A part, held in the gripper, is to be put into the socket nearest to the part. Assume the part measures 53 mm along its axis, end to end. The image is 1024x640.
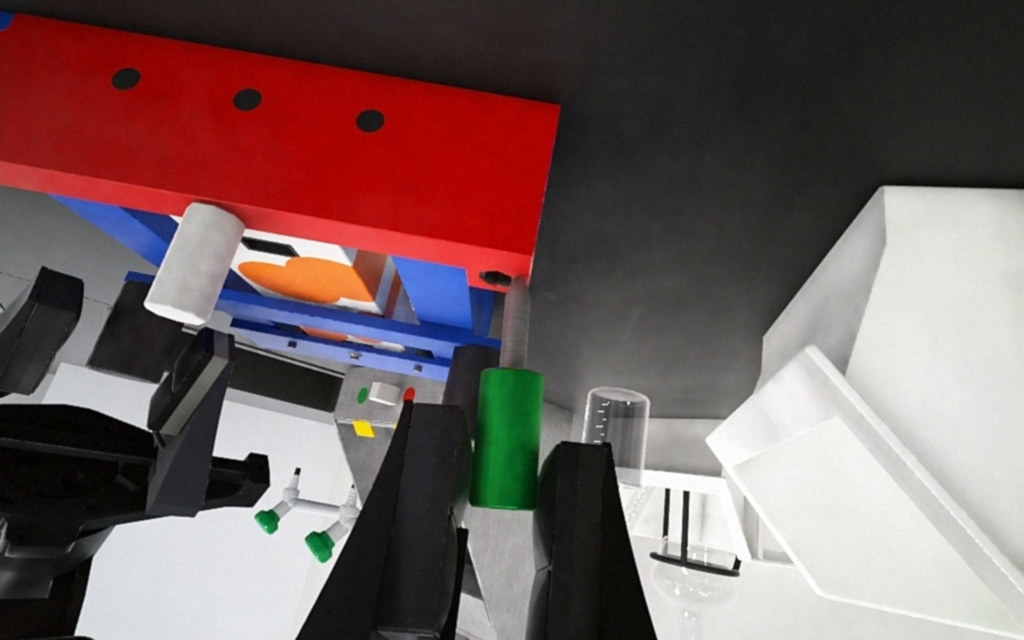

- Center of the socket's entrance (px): (497, 279)
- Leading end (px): (519, 277)
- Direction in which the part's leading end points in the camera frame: [0.08, -0.94, 0.32]
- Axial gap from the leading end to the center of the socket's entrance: 0.6 mm
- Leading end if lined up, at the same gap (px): (496, 281)
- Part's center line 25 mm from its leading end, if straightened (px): (500, 376)
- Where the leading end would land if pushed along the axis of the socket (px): (519, 275)

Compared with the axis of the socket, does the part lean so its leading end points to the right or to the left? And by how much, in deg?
6 degrees left

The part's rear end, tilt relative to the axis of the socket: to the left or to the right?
Right

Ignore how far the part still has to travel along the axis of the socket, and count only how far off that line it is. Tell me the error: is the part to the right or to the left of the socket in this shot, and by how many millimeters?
To the right, 5.4 millimeters

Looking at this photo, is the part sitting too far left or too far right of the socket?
It's sitting too far right.

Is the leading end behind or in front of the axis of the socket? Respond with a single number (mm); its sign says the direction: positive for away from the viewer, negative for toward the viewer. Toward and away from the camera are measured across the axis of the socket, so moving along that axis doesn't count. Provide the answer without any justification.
-5.2

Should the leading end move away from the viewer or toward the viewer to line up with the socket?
Away
